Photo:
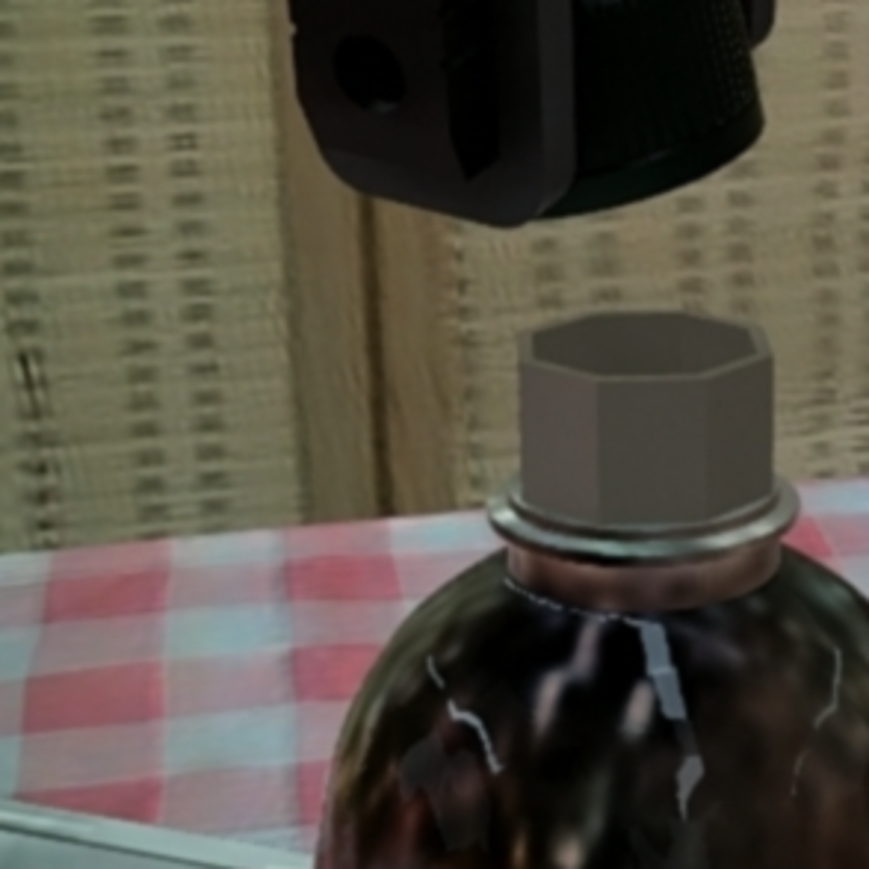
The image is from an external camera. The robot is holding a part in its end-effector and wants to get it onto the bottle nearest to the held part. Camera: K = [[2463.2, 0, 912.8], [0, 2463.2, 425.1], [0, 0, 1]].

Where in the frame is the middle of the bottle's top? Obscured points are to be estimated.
[642, 343]

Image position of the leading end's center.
[603, 157]

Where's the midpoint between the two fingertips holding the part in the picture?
[558, 43]

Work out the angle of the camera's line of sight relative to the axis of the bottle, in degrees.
74 degrees

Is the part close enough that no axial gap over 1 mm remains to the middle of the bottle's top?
No

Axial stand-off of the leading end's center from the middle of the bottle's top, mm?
16.8 mm

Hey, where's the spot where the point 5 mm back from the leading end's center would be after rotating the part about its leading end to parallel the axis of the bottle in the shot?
[602, 102]

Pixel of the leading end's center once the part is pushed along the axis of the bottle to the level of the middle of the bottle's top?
[606, 339]

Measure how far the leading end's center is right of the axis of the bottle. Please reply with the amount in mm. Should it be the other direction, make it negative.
-3.3

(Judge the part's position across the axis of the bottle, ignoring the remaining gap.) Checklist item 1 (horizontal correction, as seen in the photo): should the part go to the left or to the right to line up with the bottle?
Right

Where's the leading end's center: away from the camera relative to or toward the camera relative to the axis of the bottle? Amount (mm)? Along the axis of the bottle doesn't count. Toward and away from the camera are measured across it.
Away, 1.3 mm

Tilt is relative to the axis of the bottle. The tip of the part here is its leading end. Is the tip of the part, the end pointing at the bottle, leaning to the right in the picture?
Yes

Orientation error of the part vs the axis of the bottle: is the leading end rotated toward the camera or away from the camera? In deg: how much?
Away, 6 degrees

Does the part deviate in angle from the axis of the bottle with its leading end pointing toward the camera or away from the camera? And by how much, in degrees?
Away, 6 degrees
